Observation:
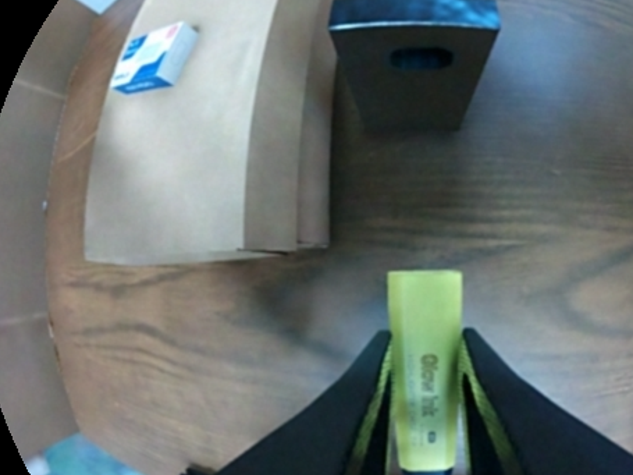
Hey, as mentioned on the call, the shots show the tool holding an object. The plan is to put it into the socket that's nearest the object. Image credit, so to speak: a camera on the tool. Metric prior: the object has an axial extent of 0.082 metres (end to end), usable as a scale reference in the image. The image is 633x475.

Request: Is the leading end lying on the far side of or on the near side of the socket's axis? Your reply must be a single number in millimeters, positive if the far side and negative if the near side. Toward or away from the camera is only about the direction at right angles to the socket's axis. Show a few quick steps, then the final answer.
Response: Leading end at [424, 272], socket at [421, 58]
Gap along the axis ≈ 85.7 mm
Pushed straight in, it lands at [420, 47]
Its miss has a component of 11.6 px to the near side
Scale that way ≈ 1.41 px/mm
Offset = 11.6 / 1.41 = 8.2 mm
Final answer: -8.2
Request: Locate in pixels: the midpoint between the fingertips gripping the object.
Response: [425, 343]
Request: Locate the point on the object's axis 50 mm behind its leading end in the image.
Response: [426, 409]
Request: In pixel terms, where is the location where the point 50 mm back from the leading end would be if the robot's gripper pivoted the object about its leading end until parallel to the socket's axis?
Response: [426, 410]
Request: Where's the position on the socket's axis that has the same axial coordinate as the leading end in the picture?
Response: [425, 270]
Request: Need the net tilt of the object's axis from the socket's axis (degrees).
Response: 1 degree
